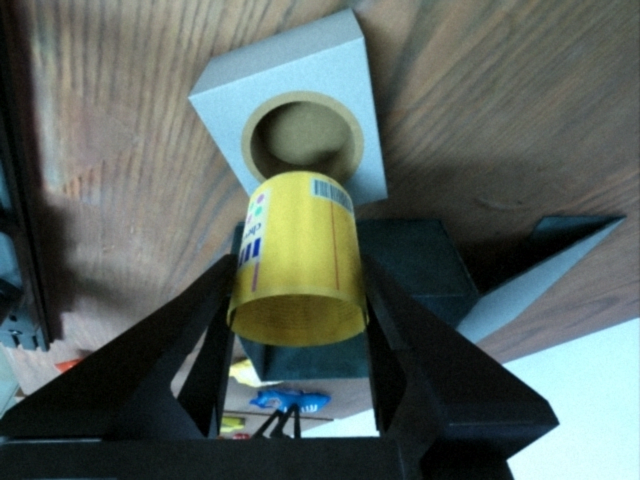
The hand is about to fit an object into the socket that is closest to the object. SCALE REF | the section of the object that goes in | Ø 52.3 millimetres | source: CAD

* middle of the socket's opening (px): (303, 152)
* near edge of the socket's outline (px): (303, 99)
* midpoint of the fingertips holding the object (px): (300, 267)
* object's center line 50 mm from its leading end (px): (299, 293)
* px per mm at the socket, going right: 2.0
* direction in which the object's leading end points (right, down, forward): [-0.02, -0.80, 0.61]
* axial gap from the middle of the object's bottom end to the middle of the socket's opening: 20.3 mm
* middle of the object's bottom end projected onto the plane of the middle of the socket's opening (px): (301, 180)
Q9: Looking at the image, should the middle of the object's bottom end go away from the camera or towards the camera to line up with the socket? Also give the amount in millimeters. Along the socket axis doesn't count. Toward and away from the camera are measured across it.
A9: towards, 17.9 mm
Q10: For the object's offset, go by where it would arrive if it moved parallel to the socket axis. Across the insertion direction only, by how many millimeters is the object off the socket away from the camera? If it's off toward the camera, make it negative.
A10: +17.9 mm
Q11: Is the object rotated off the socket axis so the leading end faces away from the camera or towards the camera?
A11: towards
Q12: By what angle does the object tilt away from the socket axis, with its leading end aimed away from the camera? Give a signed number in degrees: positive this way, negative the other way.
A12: -4
